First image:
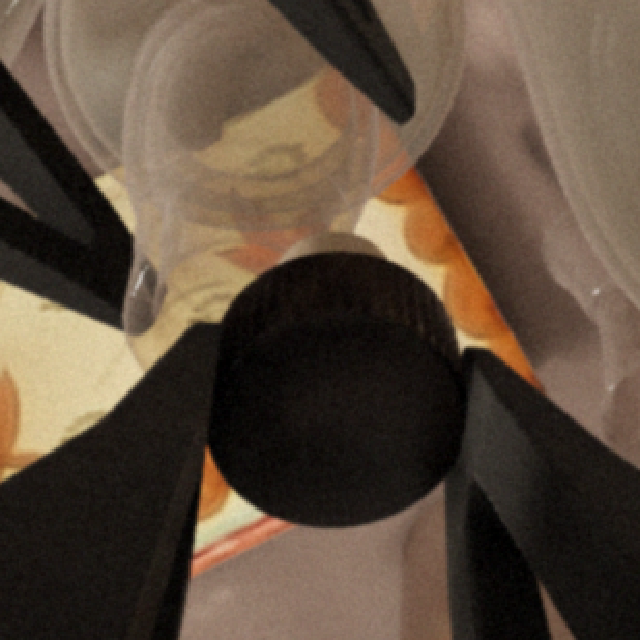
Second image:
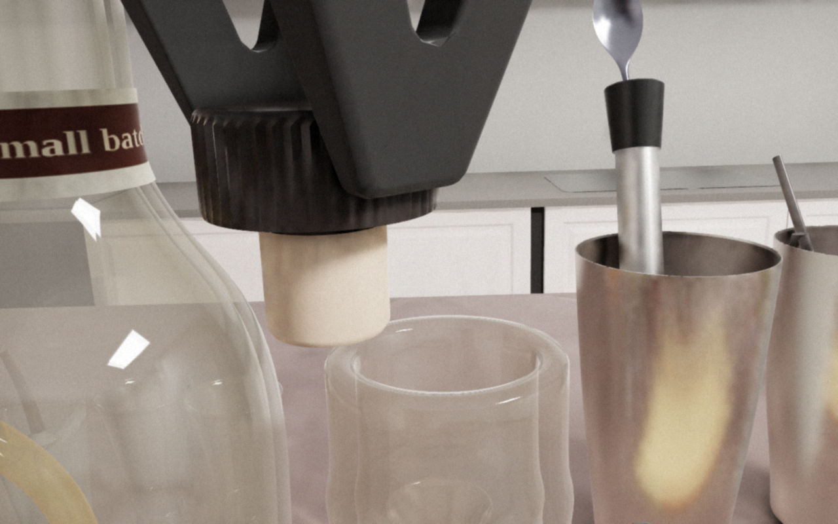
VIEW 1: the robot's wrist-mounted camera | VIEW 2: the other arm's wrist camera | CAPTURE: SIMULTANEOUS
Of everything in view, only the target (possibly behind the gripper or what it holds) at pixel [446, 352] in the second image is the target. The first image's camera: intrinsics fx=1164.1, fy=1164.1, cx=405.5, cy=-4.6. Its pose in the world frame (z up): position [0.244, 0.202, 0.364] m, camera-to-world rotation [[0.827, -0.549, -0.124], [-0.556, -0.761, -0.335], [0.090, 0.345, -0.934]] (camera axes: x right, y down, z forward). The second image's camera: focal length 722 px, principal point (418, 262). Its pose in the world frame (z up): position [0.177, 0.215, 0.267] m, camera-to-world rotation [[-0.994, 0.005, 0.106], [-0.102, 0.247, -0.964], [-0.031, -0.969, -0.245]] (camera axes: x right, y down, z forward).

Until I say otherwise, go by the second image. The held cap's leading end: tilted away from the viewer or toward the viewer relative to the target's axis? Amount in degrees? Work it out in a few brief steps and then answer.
If it were straight, the held cap would be seen about 71° from end-on
It's seen about 70° from end-on
Its tail end leans 71 - 70 = 1° toward the viewer, so its leading end points away from the viewer
=> 1 deg away
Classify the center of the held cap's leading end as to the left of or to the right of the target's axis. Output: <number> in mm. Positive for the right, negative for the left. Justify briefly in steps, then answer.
Leading end at (329, 327), target at (446, 352)
Gap along the axis ≈ 3.2 mm
Pushed straight in, it lands at (330, 350)
Its miss has a component of 115.0 px to the left
Scale that way ≈ 8.0 px/mm
Offset = 115.0 / 8.0 = 14.4 mm
=> -14.4
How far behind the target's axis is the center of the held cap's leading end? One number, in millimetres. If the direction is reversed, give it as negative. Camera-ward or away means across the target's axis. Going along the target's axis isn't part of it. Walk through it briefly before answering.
The second image: leading end at (329, 327), target at (446, 352)
The first image: leading end at (333, 280), target at (239, 322)
Let g be the gap along the axis, d the offset away from the second image's camera, and s the offset to the right in the second image
s ≈ -14.4 mm
In the second image it looks 3.5 mm out along the axis: 0.93 g + 0.36 d + 0.03 s = 3.5
In the first image it looks 11.4 mm across the axis (right is positive): 0.76 d - 0.65 s = 11.4
Solving: g = 3.2 mm, d = 2.7 mm
=> 2.7
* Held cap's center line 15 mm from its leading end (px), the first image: (335, 354)
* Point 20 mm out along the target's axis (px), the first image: (231, 428)
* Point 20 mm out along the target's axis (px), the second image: (442, 192)
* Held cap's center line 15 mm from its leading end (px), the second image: (322, 209)
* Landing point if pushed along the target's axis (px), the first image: (332, 266)
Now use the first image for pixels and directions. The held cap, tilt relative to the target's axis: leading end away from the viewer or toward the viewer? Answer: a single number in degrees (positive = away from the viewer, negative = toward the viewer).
0
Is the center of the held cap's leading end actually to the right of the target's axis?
Yes
